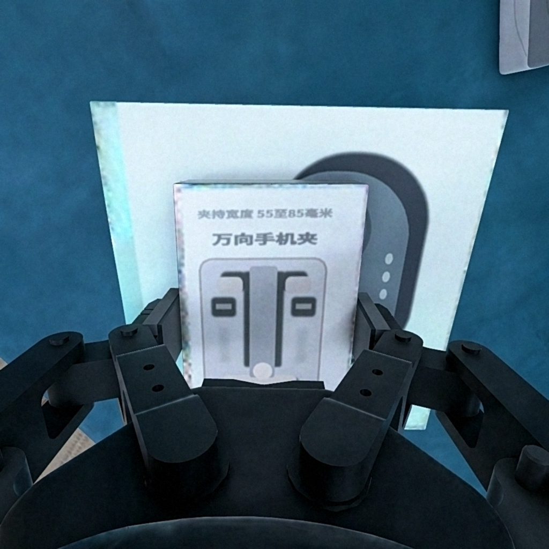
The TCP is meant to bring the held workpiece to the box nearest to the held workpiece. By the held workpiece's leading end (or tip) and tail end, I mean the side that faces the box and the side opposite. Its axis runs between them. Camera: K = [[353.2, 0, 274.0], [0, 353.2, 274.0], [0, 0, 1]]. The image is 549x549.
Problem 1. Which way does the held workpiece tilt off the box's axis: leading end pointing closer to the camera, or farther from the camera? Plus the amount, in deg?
4° farther
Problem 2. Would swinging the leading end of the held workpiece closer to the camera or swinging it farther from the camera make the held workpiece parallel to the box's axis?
Closer
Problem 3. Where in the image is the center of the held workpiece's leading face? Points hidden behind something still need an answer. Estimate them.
(267, 303)
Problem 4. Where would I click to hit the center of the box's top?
(290, 296)
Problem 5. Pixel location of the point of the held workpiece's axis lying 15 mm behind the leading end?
(266, 317)
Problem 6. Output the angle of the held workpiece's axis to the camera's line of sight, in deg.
23
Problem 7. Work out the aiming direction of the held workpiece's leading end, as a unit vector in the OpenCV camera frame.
[0.01, -0.32, 0.95]
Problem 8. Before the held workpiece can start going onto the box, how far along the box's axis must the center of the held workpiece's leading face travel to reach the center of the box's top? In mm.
5.6 mm
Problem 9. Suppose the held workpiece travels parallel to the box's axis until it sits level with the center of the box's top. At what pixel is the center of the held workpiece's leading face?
(268, 298)
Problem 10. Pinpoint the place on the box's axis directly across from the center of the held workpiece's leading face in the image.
(290, 301)
